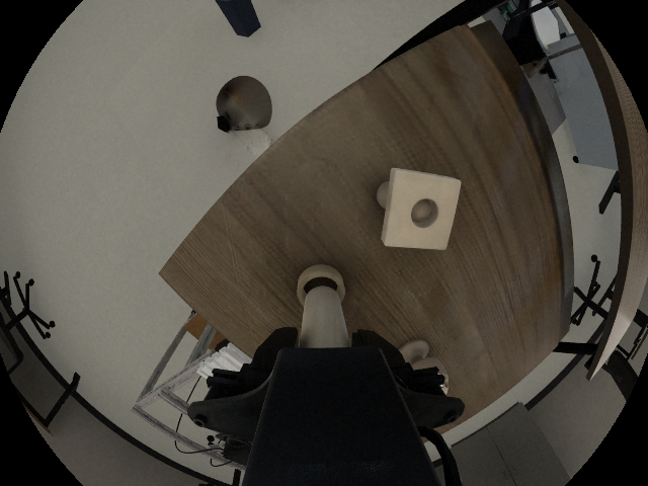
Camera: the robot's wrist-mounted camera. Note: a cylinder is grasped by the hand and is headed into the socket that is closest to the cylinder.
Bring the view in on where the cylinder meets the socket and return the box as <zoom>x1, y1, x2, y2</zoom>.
<zoom>260, 230, 420, 390</zoom>
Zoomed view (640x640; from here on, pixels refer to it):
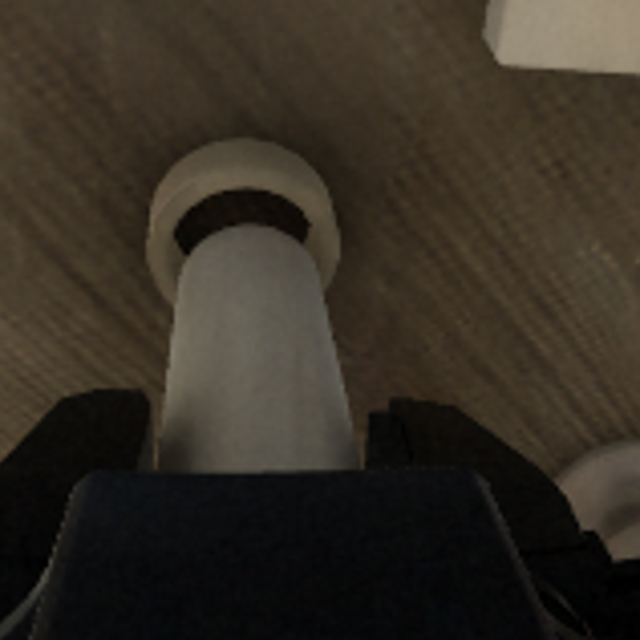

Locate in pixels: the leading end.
[249, 290]

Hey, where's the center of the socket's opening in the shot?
[244, 256]

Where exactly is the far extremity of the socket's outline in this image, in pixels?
[249, 317]

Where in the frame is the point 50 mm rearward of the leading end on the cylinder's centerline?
[261, 415]

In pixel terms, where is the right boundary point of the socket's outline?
[320, 249]

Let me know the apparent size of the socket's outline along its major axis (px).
152 px

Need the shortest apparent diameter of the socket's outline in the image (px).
128 px

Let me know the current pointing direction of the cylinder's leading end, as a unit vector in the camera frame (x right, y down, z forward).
[-0.05, -0.17, 0.98]

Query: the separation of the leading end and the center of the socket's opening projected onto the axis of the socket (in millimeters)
8.1 mm

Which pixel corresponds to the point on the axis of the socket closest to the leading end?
[245, 276]

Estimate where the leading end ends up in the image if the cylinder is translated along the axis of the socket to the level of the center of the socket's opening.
[247, 269]

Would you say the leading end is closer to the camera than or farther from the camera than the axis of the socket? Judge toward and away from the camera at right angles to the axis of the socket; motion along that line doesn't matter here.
Farther

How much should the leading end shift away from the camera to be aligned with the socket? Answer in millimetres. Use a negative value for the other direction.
-3.4

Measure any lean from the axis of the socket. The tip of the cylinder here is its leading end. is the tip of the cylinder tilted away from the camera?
yes

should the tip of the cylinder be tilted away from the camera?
no
